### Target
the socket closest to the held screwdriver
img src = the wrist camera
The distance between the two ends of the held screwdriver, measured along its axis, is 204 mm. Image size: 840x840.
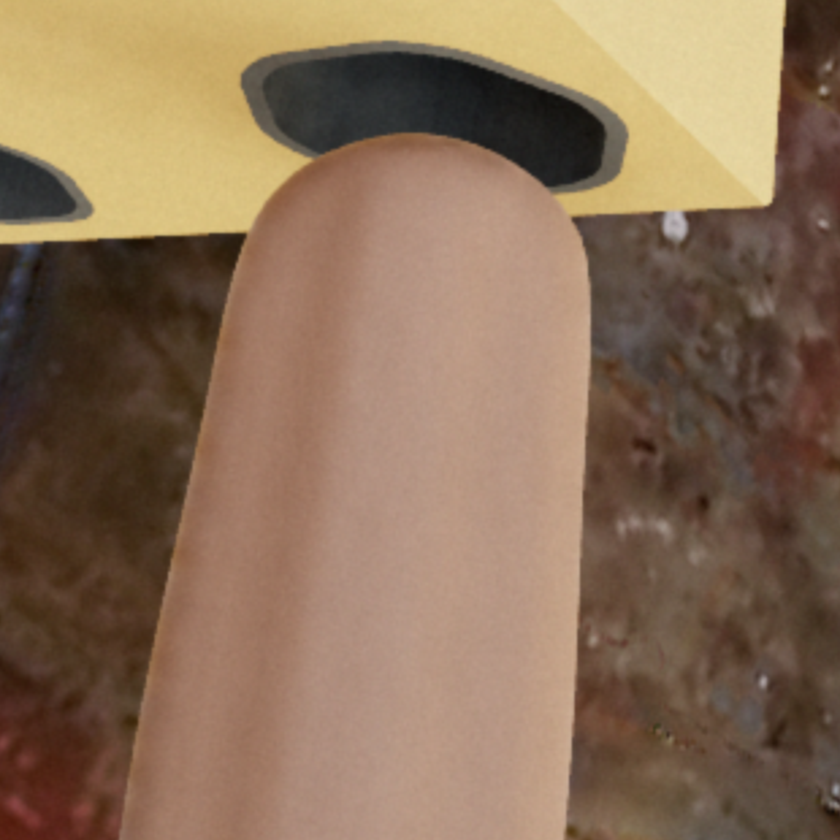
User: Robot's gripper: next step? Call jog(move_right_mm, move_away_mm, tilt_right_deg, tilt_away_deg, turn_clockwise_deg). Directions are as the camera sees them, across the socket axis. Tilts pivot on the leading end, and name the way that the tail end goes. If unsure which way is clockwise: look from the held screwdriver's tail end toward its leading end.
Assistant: jog(-0.3, 0.0, -2, 11, 0)

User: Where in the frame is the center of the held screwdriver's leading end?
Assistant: [428, 186]

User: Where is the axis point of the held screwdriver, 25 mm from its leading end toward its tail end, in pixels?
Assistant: [396, 452]

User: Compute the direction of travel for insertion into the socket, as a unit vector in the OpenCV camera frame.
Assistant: [0.14, -0.90, 0.42]

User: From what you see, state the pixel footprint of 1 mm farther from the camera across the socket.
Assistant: 3.9

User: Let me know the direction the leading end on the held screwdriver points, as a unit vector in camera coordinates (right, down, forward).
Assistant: [0.08, -0.81, 0.58]

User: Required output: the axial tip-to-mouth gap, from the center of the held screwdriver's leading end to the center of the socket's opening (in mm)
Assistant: 5.6

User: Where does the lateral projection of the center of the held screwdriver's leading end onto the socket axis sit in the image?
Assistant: [425, 185]

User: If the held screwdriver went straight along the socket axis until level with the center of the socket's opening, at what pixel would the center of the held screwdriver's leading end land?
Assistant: [437, 129]

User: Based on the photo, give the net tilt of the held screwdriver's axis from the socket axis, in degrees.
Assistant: 11
